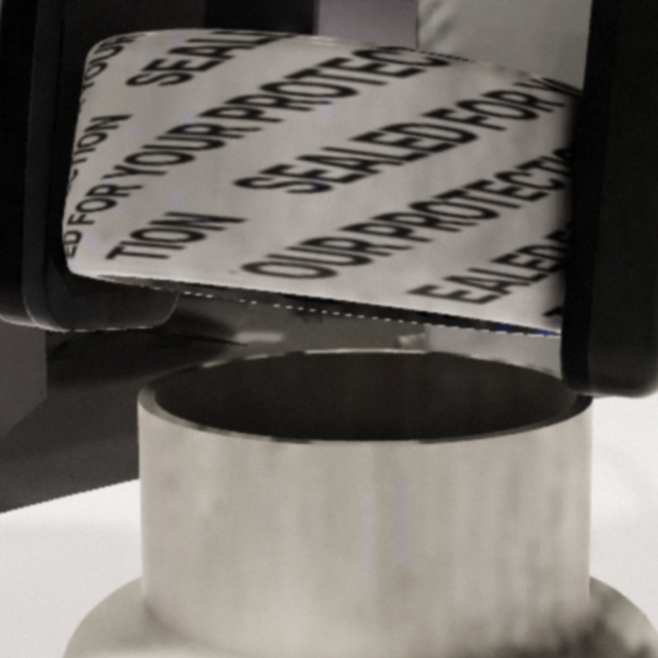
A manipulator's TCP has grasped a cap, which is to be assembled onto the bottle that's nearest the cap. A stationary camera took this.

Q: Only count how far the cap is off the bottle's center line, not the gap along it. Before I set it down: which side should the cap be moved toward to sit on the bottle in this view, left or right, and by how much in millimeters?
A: Right, 3 millimeters
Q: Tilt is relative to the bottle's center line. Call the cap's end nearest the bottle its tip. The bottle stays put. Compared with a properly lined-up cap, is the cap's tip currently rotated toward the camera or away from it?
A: The tip is rotated 11° toward the camera.
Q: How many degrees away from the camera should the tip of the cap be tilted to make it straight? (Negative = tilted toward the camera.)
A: 11°
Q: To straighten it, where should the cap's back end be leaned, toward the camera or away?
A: It should be leaned toward the camera.
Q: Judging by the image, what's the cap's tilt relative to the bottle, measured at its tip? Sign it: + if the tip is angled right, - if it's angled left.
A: -7°
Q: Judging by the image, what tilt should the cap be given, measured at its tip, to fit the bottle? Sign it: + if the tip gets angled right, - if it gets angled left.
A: 7°
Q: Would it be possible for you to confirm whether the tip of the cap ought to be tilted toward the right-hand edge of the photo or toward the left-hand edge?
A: It ought to be tilted toward the right-hand edge.
